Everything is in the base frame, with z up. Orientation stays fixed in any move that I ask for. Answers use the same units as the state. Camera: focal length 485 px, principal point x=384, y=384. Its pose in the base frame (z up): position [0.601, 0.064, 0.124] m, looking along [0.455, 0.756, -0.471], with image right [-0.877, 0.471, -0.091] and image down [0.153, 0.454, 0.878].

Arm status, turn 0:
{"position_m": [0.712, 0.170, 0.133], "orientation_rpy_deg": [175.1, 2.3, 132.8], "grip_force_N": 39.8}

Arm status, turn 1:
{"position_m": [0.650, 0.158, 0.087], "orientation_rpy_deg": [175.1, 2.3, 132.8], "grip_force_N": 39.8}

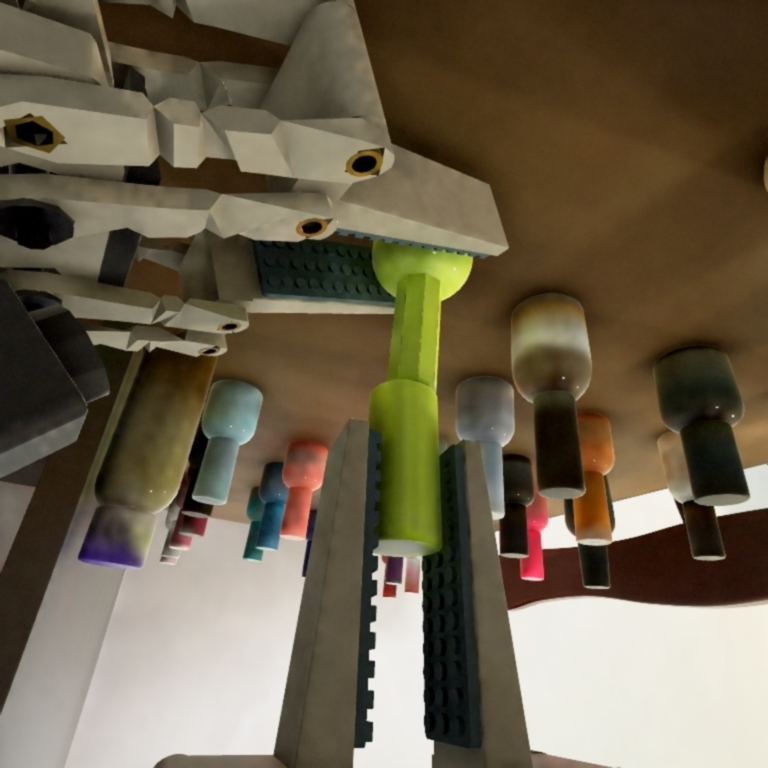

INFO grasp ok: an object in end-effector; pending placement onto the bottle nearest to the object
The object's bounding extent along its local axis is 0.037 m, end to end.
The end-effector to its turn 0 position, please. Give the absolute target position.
[0.712, 0.170, 0.133]
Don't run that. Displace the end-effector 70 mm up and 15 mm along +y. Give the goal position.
[0.650, 0.173, 0.157]
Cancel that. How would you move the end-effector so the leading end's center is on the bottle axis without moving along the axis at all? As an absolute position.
[0.649, 0.160, 0.087]
